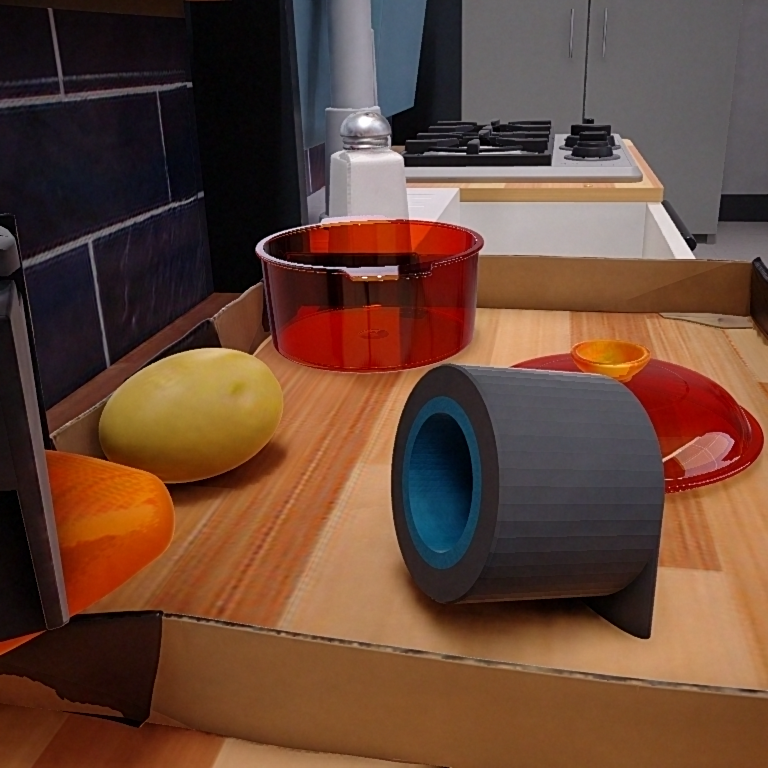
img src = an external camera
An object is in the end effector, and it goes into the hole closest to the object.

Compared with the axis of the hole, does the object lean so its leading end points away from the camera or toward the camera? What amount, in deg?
toward, 6 deg

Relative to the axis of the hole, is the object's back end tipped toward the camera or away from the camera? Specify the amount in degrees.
away, 6 deg

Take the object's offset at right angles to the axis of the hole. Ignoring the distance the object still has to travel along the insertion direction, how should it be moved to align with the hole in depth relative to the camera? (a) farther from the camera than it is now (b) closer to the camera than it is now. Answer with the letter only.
a

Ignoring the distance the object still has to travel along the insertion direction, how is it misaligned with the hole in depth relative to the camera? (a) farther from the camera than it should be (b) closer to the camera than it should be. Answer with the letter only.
b

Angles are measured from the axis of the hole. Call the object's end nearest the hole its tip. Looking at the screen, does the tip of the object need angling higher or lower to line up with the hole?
Lower
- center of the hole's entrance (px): (438, 481)
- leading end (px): (174, 509)
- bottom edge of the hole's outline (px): (438, 552)
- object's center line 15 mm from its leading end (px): (73, 529)
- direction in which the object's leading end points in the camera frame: [0.94, -0.15, 0.32]
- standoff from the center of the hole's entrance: 49.9 mm
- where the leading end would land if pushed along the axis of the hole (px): (454, 508)
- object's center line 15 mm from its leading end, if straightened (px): (72, 509)
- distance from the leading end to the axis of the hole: 8.1 mm
